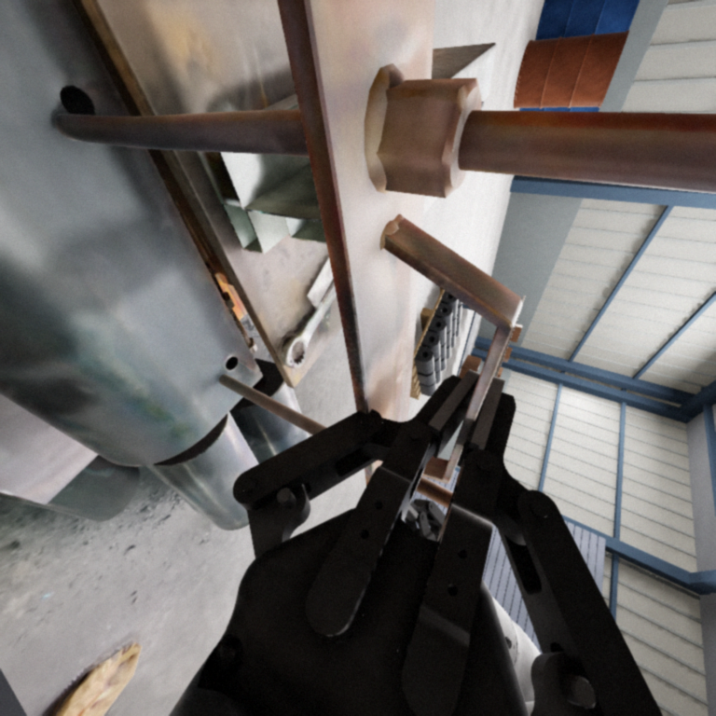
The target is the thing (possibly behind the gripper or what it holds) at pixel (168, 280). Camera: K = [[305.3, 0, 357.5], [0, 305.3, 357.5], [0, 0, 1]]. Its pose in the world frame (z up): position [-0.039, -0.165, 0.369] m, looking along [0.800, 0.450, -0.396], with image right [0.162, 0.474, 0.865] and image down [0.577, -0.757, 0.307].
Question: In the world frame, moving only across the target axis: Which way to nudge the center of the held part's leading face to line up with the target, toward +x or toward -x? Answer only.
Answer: -x
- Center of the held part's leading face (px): [167, 292]
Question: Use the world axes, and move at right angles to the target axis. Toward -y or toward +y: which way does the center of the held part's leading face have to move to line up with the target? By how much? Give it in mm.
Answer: 6.6 mm +y
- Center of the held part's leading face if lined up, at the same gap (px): [171, 281]
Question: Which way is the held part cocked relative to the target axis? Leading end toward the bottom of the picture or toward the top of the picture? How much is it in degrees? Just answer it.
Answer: 1° up
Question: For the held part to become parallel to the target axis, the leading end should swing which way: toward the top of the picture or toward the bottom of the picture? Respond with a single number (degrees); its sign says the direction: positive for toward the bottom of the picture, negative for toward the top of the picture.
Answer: 1
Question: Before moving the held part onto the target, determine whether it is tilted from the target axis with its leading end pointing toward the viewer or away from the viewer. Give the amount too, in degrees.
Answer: 0°
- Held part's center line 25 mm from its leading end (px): [190, 300]
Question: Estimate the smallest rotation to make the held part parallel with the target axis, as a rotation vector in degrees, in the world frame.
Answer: [-1, -1, 0]
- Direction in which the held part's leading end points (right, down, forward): [-0.86, -0.32, 0.39]
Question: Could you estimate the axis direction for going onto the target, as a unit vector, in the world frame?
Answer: [0.00, 0.00, -1.00]
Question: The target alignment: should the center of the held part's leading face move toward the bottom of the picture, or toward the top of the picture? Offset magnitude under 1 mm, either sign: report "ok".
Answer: Up
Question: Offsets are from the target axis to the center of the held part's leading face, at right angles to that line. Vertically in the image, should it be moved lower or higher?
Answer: Higher
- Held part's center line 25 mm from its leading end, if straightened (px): [190, 300]
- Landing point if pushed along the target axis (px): [165, 291]
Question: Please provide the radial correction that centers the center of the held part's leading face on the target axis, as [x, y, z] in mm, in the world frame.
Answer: [-3.9, 6.6, 0.0]
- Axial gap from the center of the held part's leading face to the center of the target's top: 3.0 mm
